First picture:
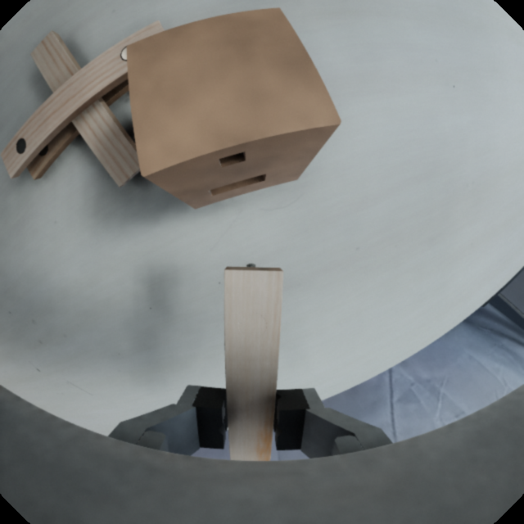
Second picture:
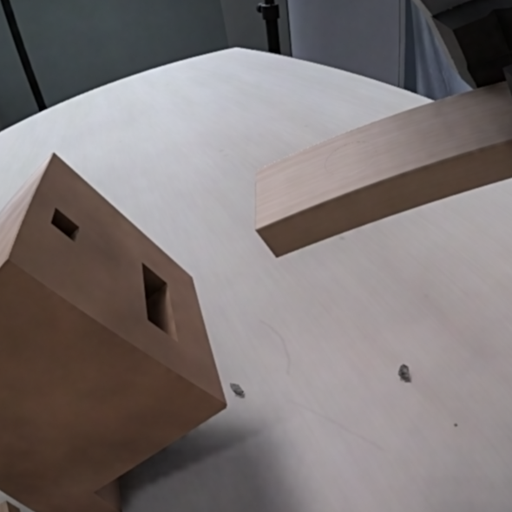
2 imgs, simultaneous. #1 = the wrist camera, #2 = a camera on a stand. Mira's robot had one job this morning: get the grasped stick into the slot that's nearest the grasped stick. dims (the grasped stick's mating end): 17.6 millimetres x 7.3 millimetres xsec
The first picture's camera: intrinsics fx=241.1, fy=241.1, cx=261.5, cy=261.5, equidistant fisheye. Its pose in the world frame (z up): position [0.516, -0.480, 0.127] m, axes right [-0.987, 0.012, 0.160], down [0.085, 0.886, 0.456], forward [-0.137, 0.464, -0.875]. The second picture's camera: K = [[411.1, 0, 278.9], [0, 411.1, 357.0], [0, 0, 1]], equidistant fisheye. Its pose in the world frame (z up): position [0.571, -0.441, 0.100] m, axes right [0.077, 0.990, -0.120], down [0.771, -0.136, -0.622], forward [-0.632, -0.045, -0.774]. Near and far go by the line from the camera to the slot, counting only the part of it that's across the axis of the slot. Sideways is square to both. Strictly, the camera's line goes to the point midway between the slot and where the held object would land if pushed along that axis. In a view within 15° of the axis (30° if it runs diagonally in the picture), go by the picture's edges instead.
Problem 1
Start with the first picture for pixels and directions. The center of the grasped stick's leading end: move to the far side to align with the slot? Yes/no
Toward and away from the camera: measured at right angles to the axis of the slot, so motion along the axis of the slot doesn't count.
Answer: Yes

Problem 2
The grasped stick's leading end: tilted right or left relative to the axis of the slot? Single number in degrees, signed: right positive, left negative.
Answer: 18

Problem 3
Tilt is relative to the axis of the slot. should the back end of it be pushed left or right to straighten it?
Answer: right

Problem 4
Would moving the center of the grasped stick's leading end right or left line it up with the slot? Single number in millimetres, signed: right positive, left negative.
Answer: 2.6

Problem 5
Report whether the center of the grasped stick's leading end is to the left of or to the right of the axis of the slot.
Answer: Left

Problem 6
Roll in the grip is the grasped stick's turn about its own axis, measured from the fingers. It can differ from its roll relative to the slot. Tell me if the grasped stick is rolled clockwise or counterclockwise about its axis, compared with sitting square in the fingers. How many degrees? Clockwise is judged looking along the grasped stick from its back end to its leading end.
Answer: 1° clockwise

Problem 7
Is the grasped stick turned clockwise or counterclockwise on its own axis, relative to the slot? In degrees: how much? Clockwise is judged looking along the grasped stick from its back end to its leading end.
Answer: 0°

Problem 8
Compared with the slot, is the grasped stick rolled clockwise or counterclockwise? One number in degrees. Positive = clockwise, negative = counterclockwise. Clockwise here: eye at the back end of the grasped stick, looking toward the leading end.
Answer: 0

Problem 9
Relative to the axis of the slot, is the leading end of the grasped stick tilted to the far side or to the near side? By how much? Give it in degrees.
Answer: 2° to the near side

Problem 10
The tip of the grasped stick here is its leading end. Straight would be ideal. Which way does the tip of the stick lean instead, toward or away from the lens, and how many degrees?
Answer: Toward the lens, 2°
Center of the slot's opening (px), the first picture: (237, 185)
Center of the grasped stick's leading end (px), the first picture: (253, 268)
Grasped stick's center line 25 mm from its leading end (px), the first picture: (251, 343)
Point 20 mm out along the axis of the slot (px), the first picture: (255, 244)
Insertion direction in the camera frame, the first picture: [-0.28, -0.95, -0.09]
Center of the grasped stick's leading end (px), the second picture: (264, 211)
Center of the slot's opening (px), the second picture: (158, 299)
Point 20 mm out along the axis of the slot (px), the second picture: (238, 238)
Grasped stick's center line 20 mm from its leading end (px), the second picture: (373, 168)
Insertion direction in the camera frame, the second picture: [-0.82, 0.54, 0.22]
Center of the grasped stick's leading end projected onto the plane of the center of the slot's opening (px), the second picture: (149, 299)
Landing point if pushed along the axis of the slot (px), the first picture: (229, 185)
